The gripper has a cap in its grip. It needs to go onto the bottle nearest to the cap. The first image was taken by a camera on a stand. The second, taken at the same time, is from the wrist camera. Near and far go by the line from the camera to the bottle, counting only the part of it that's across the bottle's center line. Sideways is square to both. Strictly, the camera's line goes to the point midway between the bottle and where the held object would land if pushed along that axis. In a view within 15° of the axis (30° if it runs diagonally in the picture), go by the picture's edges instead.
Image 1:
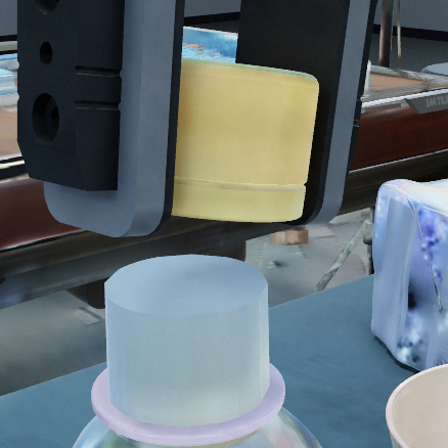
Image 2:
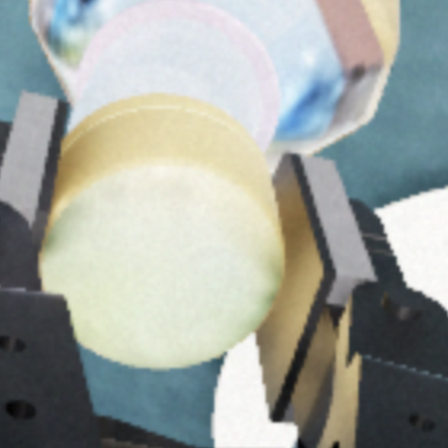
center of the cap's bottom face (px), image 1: (201, 204)
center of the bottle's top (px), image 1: (185, 282)
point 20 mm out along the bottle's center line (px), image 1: (180, 160)
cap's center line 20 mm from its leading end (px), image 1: (214, 71)
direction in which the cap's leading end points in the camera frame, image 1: [-0.10, 0.94, 0.33]
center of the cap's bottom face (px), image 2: (158, 196)
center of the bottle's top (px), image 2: (154, 148)
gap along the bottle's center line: 12.5 mm
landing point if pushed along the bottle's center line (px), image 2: (174, 159)
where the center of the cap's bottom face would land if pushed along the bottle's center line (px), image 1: (204, 278)

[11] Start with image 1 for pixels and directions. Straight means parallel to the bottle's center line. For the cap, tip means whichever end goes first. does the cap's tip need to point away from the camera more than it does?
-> yes

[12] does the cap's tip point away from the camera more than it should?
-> no

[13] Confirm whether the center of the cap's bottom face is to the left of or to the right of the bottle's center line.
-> right

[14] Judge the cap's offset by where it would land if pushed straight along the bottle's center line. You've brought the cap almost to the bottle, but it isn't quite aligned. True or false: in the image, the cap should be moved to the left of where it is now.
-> True

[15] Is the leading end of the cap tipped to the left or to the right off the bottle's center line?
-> left

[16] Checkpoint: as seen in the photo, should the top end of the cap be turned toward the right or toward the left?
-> left

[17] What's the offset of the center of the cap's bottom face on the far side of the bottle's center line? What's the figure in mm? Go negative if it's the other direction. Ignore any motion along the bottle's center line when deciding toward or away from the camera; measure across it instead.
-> 1.7

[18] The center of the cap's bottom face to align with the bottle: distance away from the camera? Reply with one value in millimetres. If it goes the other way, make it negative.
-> -1.7

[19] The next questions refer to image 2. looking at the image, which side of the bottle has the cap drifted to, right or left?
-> right

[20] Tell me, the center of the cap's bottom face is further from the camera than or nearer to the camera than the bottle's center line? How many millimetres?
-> further, 0.3 mm
